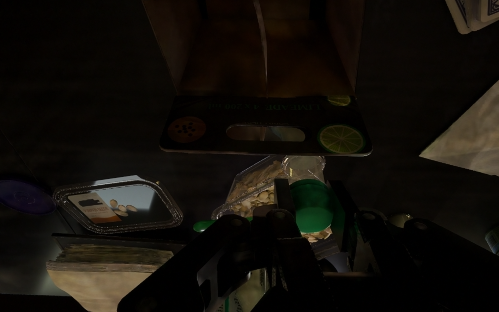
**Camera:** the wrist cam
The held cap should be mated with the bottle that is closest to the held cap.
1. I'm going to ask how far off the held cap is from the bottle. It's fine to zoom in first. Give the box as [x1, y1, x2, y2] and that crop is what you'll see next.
[260, 150, 360, 250]
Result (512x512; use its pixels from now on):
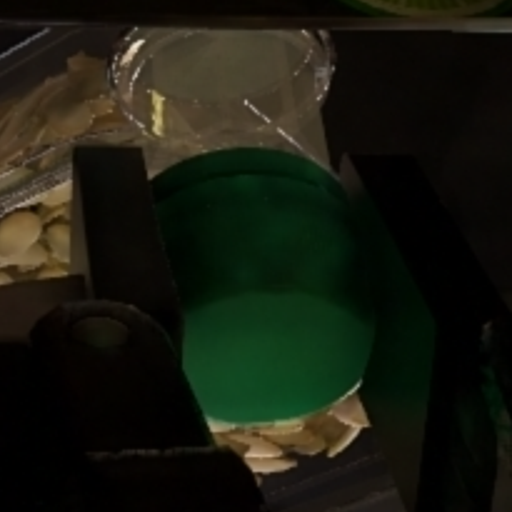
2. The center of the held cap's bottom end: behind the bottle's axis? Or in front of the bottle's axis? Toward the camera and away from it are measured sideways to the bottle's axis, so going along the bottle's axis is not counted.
Behind
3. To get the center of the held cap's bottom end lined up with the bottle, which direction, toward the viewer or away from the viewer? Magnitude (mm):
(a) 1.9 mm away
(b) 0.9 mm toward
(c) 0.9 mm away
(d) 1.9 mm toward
d
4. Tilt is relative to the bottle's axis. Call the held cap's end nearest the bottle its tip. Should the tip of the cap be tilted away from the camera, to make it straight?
No
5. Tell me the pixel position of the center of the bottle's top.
(234, 181)
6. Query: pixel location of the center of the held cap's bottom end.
(236, 224)
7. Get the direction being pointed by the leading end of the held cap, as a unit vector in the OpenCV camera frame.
[0.02, -0.67, 0.74]
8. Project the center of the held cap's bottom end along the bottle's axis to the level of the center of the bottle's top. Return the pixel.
(231, 192)
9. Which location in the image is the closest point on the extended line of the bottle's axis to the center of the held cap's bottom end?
(238, 213)
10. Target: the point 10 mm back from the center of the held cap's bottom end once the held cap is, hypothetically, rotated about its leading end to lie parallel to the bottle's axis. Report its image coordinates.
(245, 300)
